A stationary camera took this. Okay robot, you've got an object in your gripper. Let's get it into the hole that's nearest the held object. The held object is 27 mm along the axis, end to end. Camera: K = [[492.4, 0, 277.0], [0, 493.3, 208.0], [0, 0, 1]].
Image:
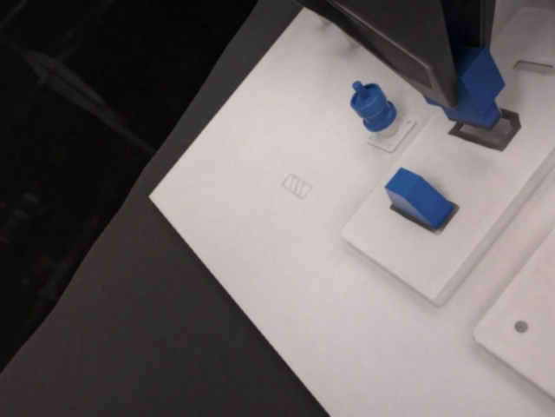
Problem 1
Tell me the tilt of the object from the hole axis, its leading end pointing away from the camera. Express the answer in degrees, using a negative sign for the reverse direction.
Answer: -2

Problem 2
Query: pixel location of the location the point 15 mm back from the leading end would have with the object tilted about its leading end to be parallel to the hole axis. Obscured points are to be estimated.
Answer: (459, 85)

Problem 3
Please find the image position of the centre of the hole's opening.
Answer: (486, 125)

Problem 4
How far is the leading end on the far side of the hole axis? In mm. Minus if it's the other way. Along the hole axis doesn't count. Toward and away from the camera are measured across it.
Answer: -9.9

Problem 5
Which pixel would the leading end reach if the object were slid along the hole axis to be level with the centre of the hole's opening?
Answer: (492, 146)

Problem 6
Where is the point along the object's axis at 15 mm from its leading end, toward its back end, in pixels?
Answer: (458, 84)

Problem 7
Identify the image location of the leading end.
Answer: (476, 116)
